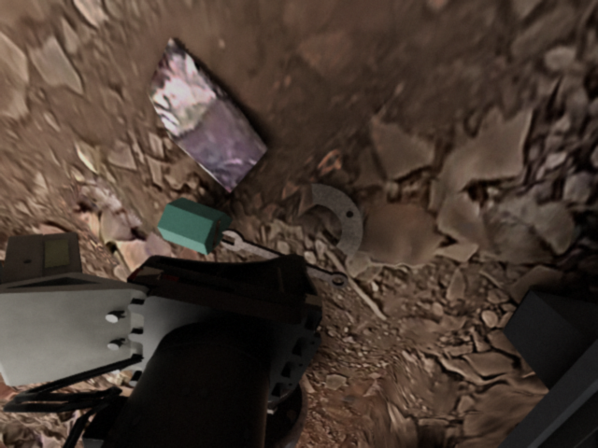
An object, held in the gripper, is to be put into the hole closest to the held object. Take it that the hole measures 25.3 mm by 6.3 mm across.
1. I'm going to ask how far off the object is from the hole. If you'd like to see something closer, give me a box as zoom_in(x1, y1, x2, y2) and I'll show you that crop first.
zoom_in(180, 190, 280, 290)
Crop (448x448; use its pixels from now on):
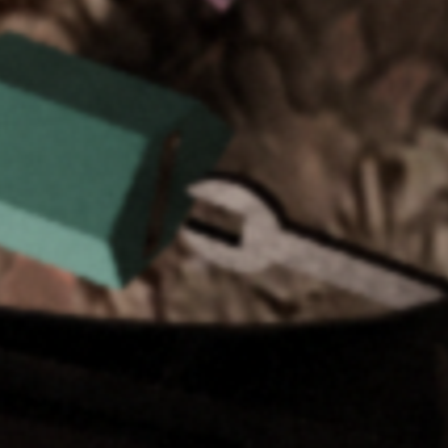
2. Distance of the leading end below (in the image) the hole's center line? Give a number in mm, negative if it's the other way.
-0.2
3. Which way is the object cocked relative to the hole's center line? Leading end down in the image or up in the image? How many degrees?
0°
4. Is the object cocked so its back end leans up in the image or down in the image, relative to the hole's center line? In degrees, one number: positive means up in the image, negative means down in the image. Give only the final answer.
0
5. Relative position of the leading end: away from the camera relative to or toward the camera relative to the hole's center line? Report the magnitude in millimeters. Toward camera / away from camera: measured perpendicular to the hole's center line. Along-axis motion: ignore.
Hard to tell from this view: somewhere between 11.0 mm toward and 0.0 mm. I'd look again from closer, or from another side.
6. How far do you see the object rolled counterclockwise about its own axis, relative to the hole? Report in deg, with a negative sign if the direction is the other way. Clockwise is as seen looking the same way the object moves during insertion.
11
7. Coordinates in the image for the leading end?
[187, 204]
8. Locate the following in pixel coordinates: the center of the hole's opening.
[161, 195]
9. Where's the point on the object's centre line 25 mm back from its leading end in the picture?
[300, 247]
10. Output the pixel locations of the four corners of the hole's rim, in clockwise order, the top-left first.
[163, 149], [178, 137], [159, 238], [144, 252]
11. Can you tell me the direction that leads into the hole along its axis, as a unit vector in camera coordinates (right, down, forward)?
[-0.94, -0.35, 0.03]
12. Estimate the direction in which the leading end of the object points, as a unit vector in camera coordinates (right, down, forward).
[-0.94, -0.35, 0.02]
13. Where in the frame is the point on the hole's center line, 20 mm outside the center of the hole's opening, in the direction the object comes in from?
[250, 229]
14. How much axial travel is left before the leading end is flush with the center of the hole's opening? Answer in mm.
6.4 mm
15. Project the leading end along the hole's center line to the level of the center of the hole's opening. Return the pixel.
[159, 193]
